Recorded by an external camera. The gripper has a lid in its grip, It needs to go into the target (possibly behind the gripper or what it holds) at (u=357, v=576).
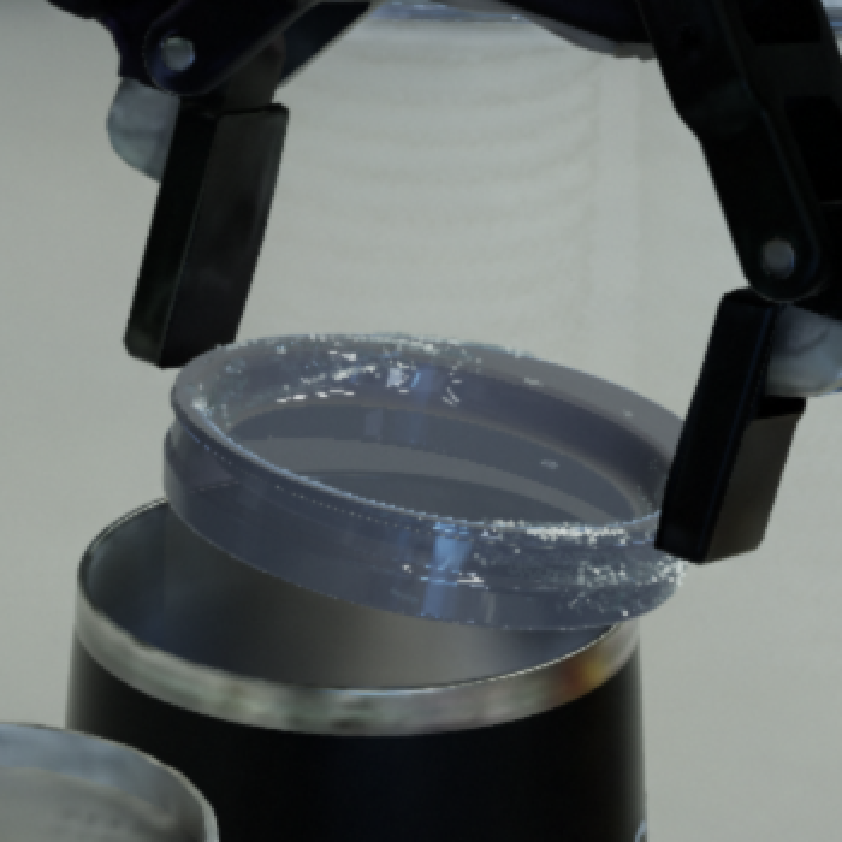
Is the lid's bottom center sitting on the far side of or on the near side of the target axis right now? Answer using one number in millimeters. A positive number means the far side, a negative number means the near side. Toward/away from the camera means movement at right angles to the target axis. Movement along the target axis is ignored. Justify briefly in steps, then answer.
Bottom at [422, 533], target at [357, 576]
Gap along the axis ≈ 8.5 mm
Pushed straight in, it lands at [420, 589]
Its miss has a component of 10.7 px to the near side
Scale that way ≈ 2.82 px/mm
Offset = 10.7 / 2.82 = 3.8 mm
Answer: -3.8
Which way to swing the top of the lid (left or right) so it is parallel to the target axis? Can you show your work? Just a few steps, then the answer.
Bottom at [422, 533]
10 mm back along its center line: [436, 466]
If it were straight, that would be at [424, 467]
The difference has a component of 11.3 px right
At about 7.2 px/mm, that's 11.3 / 7.2 = 1.6 mm
Its top leans asin(1.6 / 10) = 9° that way, so its bottom points left
Answer: left
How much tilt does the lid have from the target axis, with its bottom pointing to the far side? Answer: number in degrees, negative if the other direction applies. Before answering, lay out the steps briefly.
If it were straight, the lid would be seen about 67° from end-on
It's seen about 71° from end-on
Its top leans 71 - 67 = 4° to the far side, so its bottom points to the near side
Answer: -4
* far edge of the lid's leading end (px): [421, 447]
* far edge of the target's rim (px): [362, 473]
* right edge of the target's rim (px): [629, 585]
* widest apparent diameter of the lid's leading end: 525 px
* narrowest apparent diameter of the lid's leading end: 173 px
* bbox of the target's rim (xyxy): [86, 474, 624, 688]
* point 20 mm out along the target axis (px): [361, 445]
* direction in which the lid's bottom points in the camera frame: [-0.18, 0.93, 0.32]
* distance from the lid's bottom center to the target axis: 9.7 mm
